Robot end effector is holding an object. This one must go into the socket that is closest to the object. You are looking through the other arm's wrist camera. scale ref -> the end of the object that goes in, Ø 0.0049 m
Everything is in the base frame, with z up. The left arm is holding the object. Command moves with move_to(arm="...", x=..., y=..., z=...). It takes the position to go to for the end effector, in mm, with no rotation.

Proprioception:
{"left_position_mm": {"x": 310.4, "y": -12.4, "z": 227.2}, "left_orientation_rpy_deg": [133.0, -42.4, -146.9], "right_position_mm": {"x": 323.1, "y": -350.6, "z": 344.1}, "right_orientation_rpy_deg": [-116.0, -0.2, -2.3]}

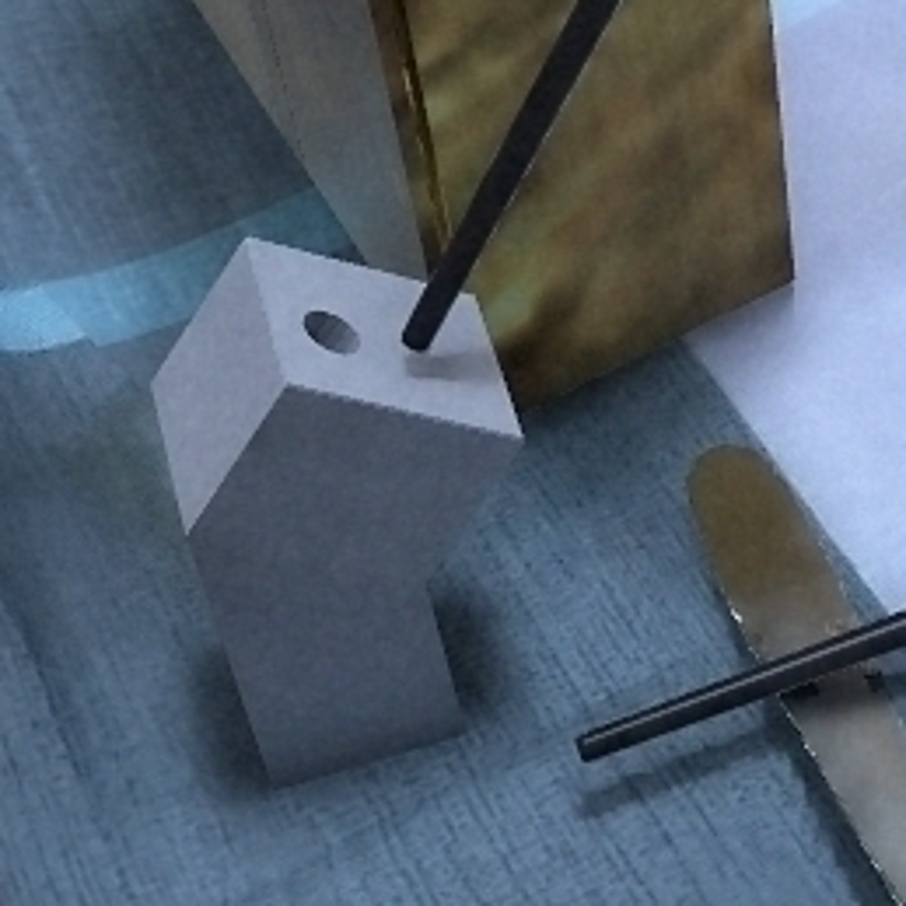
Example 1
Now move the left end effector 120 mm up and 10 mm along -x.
move_to(arm="left", x=300.4, y=-12.4, z=347.2)
